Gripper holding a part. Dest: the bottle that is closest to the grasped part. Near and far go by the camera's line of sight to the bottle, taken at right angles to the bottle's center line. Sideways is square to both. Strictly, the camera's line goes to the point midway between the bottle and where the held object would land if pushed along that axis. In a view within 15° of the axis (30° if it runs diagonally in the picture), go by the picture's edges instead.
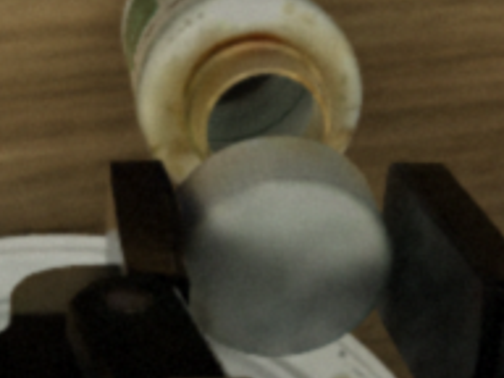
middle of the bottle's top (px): [265, 130]
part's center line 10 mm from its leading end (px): [283, 268]
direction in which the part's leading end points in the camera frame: [-0.02, -0.48, 0.87]
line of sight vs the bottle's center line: 17.8°
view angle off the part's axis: 33.0°
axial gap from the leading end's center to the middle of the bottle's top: 5.4 cm
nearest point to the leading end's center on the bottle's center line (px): [325, 240]
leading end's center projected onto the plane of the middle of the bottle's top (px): [221, 120]
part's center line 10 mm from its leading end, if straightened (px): [280, 254]
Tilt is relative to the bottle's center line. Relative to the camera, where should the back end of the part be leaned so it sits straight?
Toward the camera
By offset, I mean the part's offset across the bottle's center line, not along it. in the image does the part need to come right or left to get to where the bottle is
right
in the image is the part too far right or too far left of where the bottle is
too far left
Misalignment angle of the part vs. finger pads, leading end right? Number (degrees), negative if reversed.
-0.9
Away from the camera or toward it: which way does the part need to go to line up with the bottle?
away
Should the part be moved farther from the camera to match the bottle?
Yes
